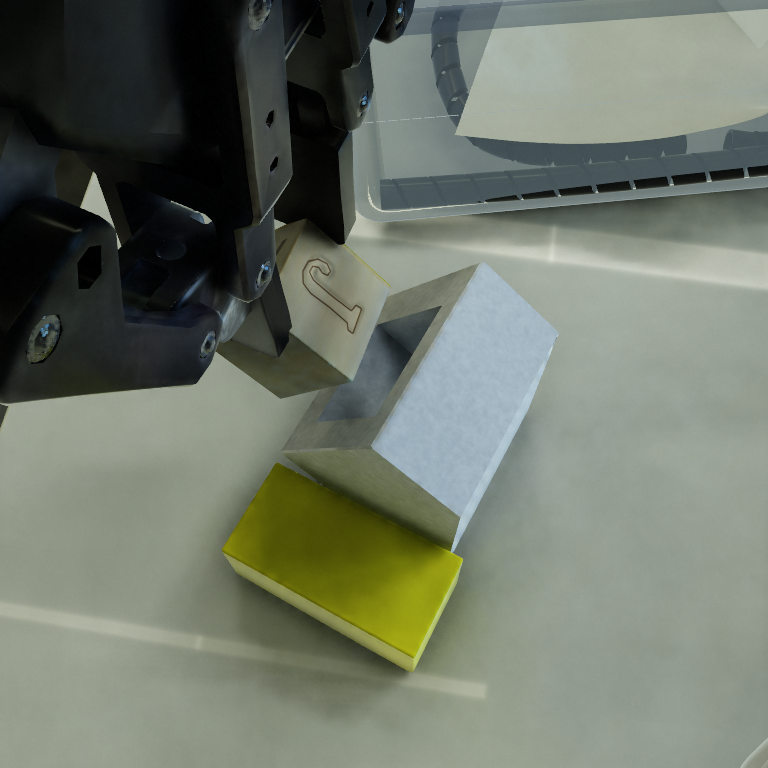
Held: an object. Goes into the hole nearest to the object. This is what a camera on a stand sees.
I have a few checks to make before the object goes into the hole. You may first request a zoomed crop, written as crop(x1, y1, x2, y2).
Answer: crop(210, 190, 470, 450)
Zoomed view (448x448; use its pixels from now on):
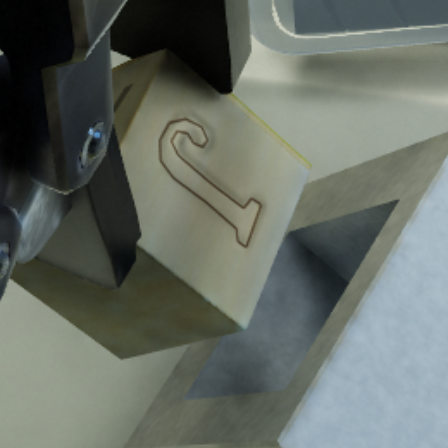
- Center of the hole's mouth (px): (287, 303)
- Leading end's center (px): (216, 265)
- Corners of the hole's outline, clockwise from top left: (288, 231), (402, 196), (284, 389), (180, 402)
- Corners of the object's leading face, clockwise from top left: (189, 208), (314, 164), (247, 331), (120, 363)
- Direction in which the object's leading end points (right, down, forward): [0.66, 0.56, 0.51]
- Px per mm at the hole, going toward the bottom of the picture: 6.5
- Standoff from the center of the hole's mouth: 13.2 mm
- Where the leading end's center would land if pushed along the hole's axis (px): (280, 318)
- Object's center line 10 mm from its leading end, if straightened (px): (165, 223)

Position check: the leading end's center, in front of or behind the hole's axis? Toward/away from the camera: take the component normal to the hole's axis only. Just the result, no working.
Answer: In front

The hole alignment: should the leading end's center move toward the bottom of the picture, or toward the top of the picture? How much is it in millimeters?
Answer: 2.4 mm up

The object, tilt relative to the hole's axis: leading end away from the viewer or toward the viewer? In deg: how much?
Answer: 10° away

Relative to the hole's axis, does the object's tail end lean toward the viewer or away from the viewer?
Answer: Toward

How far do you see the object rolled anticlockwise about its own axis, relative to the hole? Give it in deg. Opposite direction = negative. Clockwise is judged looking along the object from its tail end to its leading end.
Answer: +12
